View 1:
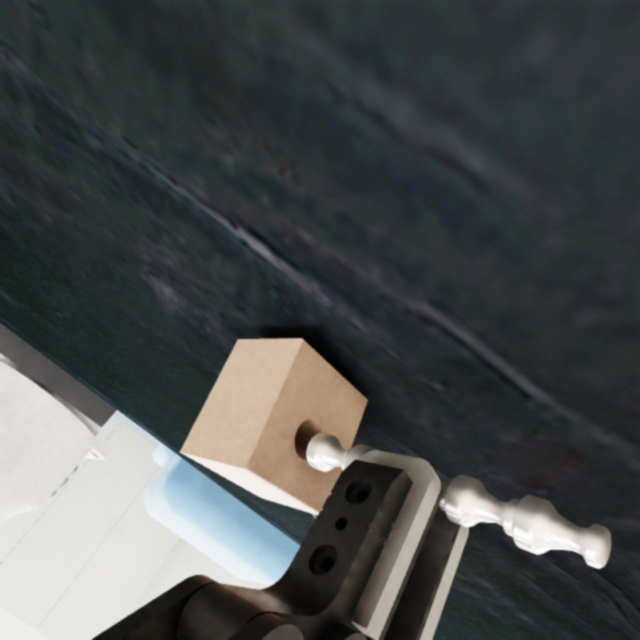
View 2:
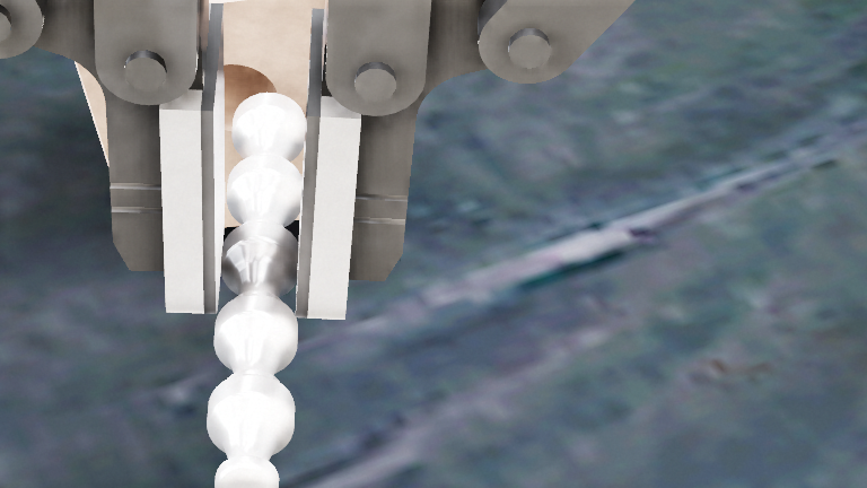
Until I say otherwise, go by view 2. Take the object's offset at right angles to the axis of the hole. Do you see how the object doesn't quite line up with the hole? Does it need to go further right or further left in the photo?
It needs to go further left.
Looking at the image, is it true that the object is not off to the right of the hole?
No
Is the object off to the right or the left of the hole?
It's off to the right.
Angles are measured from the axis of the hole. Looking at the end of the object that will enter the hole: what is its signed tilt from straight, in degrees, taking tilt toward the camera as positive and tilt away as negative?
-7°
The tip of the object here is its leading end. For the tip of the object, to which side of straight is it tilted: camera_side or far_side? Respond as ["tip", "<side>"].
["tip", "far_side"]
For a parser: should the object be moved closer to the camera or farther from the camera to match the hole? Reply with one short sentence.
It should be moved farther from the camera.
